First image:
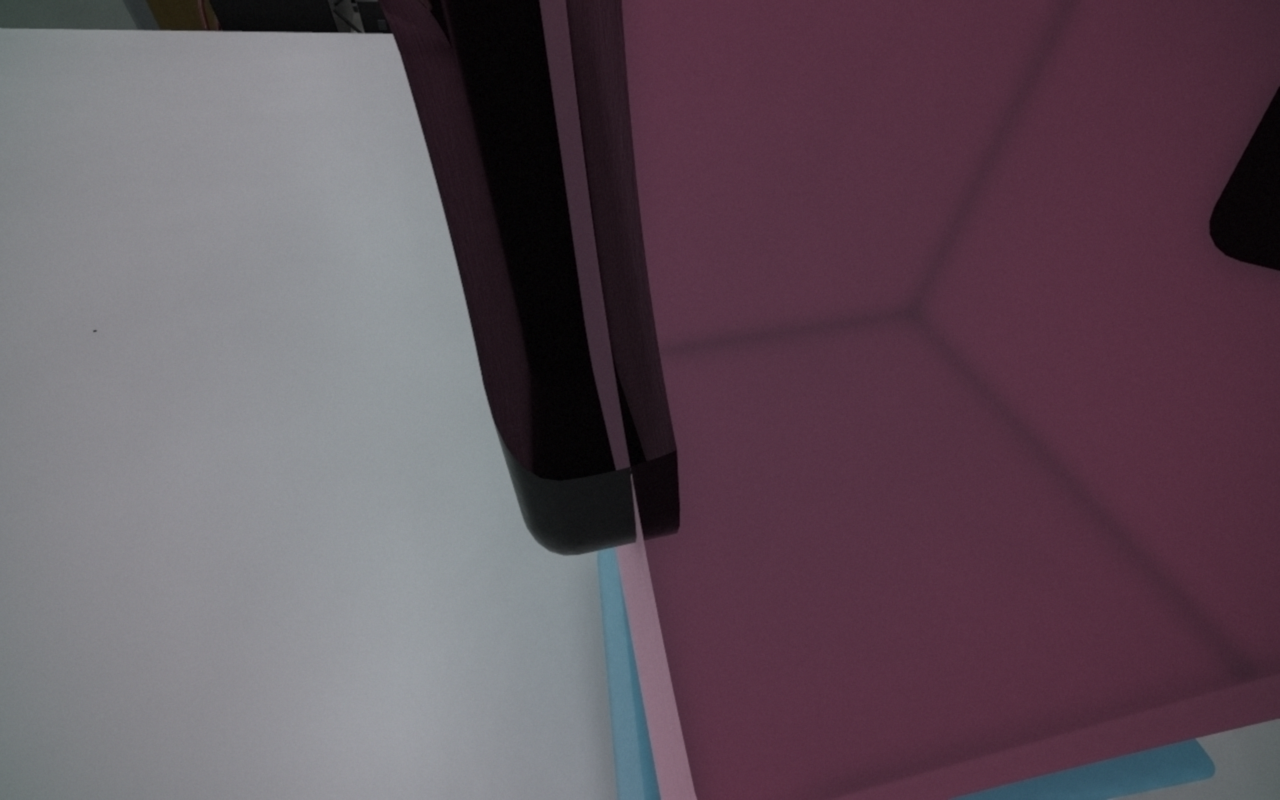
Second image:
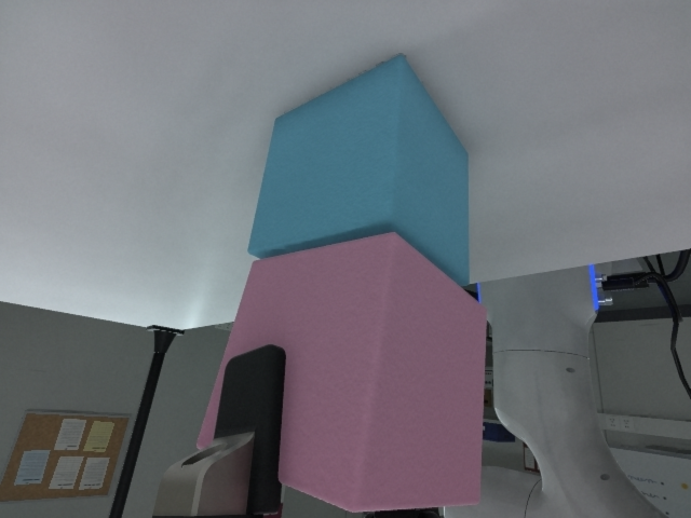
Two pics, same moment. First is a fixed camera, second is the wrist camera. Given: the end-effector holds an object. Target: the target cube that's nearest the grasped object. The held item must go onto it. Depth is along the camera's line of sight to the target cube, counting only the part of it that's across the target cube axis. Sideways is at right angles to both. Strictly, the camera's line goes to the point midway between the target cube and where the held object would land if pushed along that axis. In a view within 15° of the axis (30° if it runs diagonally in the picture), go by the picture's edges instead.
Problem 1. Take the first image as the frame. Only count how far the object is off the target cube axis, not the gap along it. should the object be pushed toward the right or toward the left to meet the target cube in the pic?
toward the right
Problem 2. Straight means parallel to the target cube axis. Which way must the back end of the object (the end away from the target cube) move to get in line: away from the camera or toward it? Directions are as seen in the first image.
Away from the camera
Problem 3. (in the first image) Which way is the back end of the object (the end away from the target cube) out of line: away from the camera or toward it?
Toward it
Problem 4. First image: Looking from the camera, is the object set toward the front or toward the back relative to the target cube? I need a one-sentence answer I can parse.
It is set toward the back.
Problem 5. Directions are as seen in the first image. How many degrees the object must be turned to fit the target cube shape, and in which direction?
4° clockwise
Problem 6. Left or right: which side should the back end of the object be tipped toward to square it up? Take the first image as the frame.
Right
